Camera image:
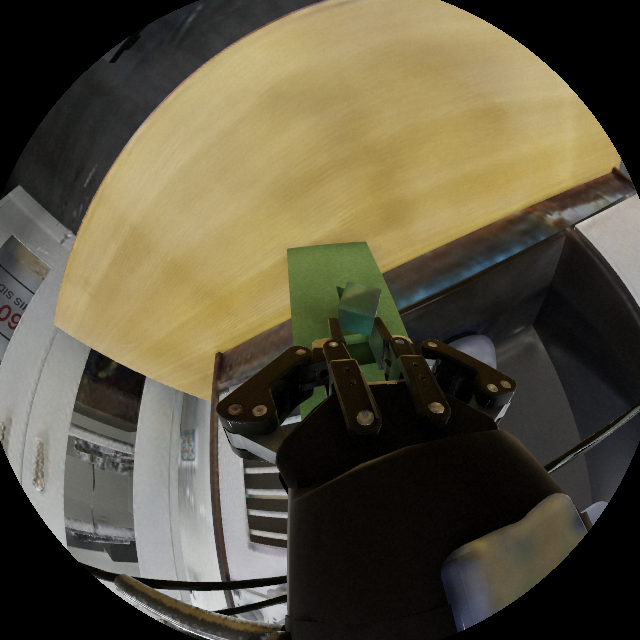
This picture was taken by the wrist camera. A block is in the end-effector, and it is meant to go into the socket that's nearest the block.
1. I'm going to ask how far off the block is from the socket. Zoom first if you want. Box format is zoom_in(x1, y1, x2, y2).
zoom_in(290, 280, 410, 400)
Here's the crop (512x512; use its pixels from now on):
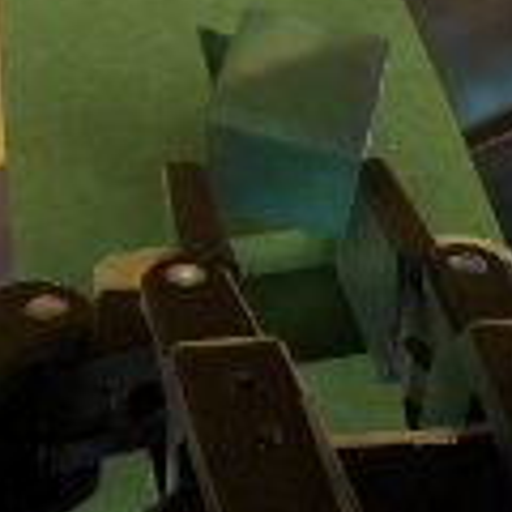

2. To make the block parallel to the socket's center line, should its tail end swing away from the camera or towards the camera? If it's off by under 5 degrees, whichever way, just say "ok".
ok

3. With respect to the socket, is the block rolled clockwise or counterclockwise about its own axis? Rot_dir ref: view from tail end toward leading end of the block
clockwise

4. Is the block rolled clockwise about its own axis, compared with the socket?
yes

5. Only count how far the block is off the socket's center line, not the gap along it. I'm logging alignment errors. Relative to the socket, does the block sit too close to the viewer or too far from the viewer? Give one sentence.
It sits too far from the viewer.

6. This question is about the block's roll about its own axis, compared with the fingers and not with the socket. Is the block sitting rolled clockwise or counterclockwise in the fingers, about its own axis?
clockwise

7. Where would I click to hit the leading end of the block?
(290, 166)

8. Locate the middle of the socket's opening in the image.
(301, 294)

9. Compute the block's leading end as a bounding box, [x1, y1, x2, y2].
[201, 96, 372, 243]

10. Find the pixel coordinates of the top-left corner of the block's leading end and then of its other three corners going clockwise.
(241, 96), (372, 129), (342, 243), (201, 205)

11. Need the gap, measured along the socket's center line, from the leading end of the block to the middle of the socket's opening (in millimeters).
16.4 mm

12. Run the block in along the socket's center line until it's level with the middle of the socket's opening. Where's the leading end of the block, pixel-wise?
(281, 218)
